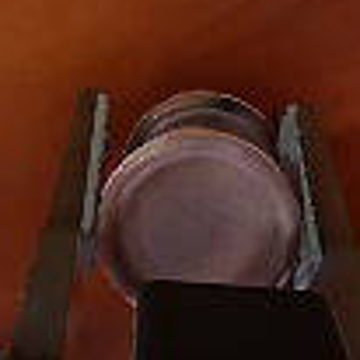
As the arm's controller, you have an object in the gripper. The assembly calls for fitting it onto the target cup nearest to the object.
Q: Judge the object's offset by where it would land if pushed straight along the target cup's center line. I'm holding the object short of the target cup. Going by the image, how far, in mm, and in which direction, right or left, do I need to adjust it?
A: 3.5 mm, right
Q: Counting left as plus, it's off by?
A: 3.5 mm
